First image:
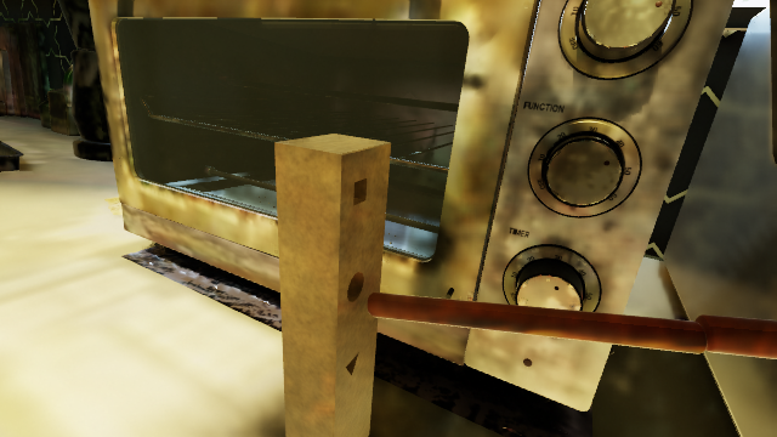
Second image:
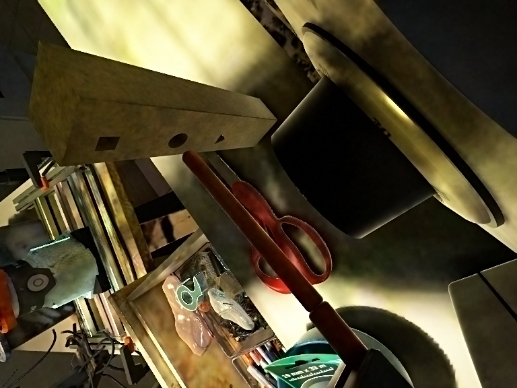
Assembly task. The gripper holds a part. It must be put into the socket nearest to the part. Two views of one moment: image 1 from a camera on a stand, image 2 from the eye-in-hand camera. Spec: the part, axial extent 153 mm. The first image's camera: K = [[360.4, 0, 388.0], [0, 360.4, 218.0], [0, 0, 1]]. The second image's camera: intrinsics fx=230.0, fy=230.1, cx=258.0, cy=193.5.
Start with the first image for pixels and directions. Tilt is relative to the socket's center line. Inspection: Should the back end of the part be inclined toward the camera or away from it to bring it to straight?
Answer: The back end should be inclined 3° toward the camera.

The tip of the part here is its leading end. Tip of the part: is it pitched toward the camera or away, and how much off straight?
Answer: Toward, 3°

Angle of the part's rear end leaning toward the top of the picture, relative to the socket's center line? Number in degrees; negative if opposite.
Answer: 13

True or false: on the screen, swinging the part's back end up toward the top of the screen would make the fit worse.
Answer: True
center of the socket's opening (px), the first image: [355, 286]
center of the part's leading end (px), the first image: [370, 303]
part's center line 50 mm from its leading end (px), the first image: [509, 317]
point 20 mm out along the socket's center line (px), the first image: [402, 303]
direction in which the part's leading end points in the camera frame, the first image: [-0.95, -0.02, 0.30]
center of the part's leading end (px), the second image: [187, 155]
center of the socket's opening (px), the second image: [178, 140]
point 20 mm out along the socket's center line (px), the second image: [198, 167]
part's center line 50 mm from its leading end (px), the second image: [239, 217]
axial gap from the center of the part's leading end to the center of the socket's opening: 8.3 mm
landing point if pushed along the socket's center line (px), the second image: [179, 144]
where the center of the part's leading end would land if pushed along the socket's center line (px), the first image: [351, 296]
